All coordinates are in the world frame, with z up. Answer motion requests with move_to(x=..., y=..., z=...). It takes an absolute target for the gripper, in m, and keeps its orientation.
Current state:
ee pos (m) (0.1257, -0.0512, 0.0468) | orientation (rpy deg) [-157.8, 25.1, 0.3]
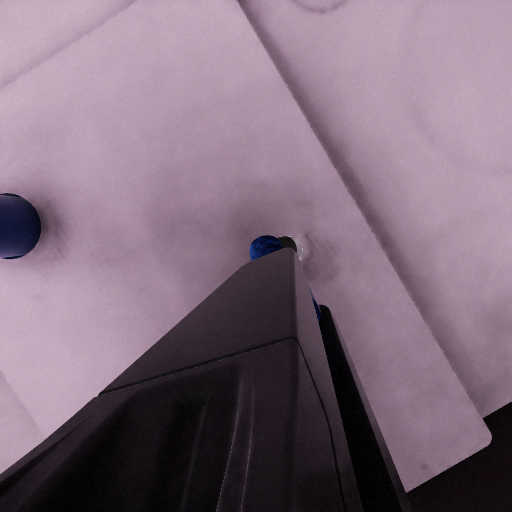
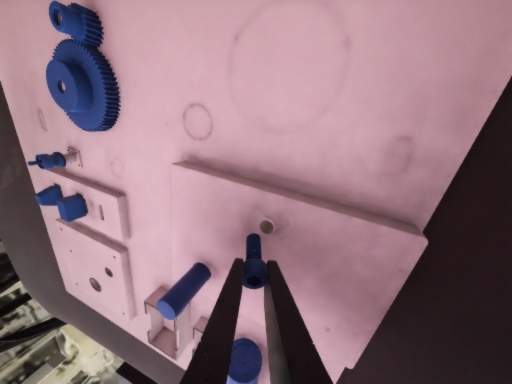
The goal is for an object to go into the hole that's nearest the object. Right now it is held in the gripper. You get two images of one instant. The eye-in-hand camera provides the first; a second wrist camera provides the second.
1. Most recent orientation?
[-157.8, 25.1, 0.3]
